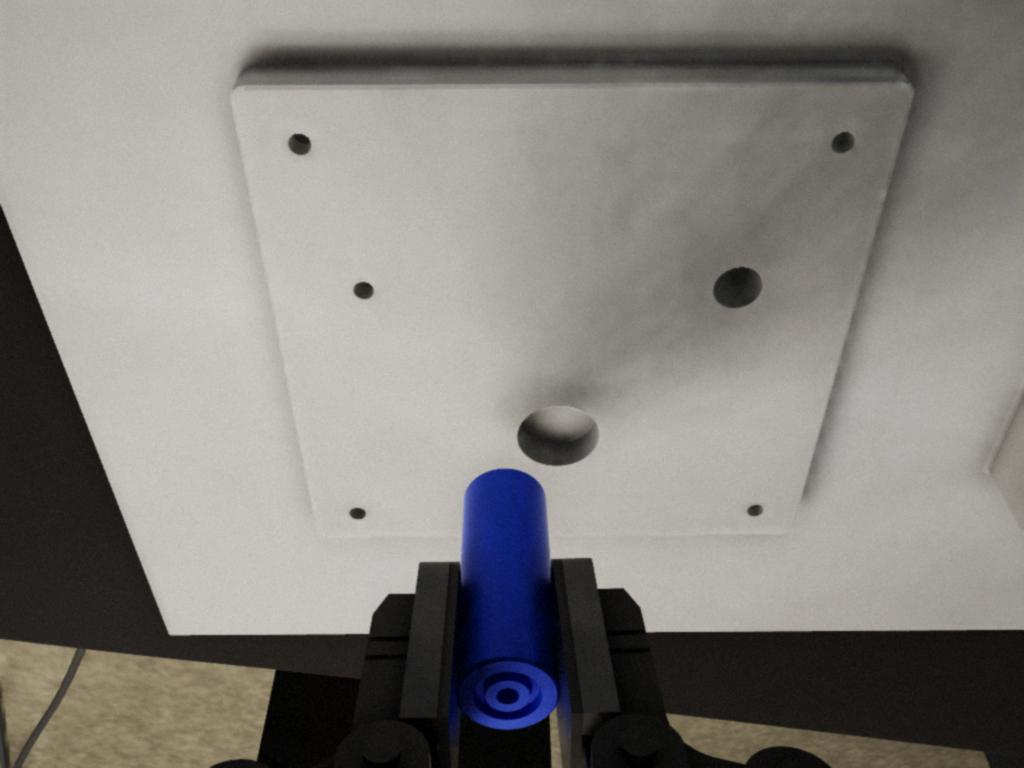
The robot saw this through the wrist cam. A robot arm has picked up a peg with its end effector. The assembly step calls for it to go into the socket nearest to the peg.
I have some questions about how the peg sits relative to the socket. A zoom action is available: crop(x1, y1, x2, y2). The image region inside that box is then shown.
crop(320, 278, 810, 768)
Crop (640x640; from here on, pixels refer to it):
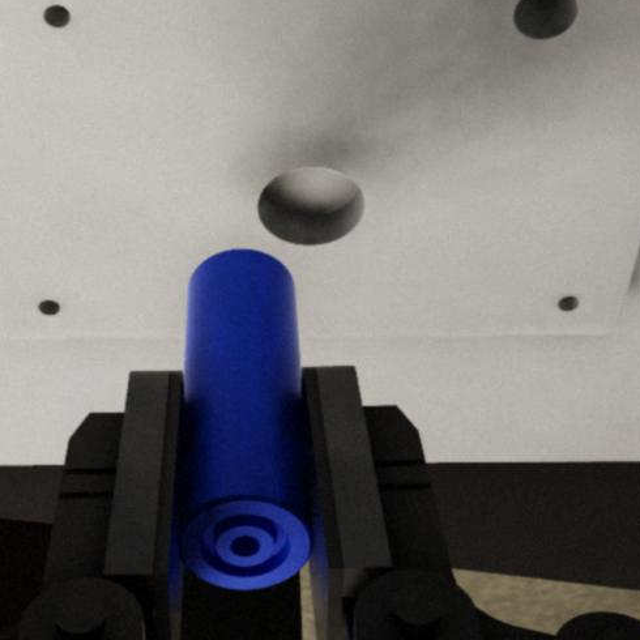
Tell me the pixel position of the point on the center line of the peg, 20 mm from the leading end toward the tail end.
[242, 380]
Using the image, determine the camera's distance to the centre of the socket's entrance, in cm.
20.3 cm
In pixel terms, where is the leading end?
[241, 290]
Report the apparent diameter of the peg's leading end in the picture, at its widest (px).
108
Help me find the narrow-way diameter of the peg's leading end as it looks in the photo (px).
85
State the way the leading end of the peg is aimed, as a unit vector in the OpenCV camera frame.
[-0.02, -0.52, 0.86]
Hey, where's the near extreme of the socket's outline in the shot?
[311, 167]
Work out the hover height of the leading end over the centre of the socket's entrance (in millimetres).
17.7
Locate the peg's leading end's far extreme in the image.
[243, 332]
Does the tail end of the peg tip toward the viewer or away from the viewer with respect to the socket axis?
toward
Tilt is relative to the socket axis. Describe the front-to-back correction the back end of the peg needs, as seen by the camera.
Leaning away from the camera
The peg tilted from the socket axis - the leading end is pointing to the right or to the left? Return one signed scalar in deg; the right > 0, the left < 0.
-1
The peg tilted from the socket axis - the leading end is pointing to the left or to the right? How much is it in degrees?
1° left
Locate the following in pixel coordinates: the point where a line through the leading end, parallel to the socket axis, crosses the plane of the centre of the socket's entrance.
[241, 210]
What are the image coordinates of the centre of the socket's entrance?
[311, 207]
